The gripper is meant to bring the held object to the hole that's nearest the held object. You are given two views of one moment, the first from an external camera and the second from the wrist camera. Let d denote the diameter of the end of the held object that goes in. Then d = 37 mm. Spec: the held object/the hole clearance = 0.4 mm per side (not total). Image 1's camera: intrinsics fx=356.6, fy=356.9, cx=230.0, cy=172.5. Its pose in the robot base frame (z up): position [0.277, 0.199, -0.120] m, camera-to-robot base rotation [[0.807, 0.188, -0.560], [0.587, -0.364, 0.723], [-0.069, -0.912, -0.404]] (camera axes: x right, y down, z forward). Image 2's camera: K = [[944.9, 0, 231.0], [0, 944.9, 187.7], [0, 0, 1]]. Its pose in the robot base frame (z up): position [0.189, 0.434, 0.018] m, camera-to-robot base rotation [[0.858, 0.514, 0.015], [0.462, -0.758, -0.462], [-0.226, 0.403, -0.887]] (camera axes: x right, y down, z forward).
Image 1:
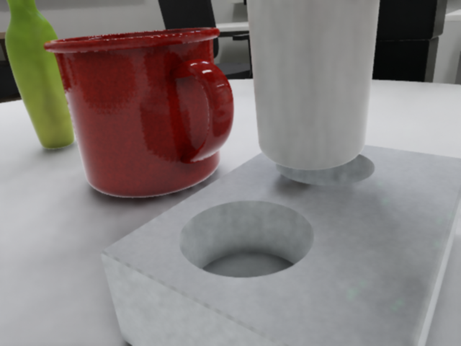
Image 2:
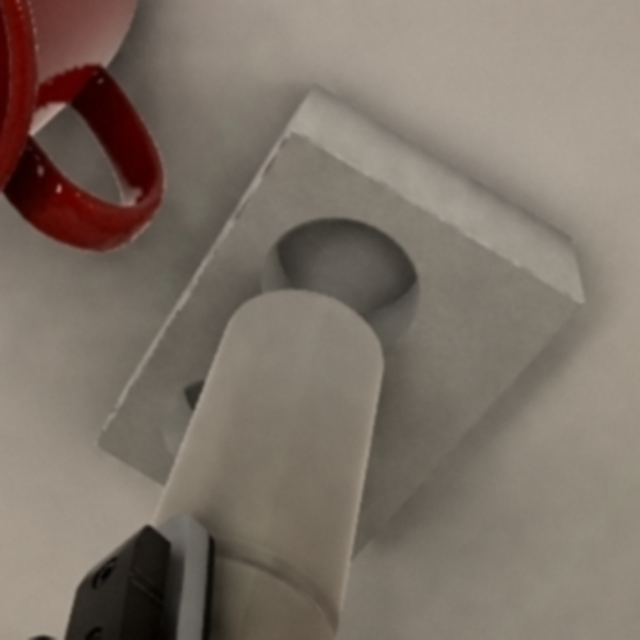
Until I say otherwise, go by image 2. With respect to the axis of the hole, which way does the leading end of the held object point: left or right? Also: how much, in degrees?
0°

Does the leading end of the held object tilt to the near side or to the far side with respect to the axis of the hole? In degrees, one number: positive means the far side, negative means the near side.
-10

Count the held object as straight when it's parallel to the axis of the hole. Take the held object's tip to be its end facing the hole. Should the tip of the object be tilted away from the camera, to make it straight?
Yes

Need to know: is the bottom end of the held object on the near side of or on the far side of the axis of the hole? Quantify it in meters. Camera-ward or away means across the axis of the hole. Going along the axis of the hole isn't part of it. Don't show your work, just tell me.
0.0105 m to the far side

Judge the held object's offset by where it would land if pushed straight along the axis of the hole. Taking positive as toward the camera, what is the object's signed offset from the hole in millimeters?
-10.5 mm
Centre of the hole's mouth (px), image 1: (323, 164)
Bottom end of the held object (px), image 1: (310, 145)
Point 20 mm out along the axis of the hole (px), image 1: (325, 114)
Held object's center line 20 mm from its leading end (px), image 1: (310, 92)
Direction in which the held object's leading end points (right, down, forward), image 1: [0.12, 0.83, 0.54]
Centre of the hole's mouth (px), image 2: (338, 289)
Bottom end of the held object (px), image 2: (304, 346)
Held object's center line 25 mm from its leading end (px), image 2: (282, 427)
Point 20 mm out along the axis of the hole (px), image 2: (327, 334)
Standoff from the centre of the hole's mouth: 0.0116 m
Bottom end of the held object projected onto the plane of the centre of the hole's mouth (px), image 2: (312, 320)
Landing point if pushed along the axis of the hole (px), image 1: (309, 174)

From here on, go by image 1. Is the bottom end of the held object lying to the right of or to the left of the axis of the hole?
Left

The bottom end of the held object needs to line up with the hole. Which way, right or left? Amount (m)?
0.0051 m right
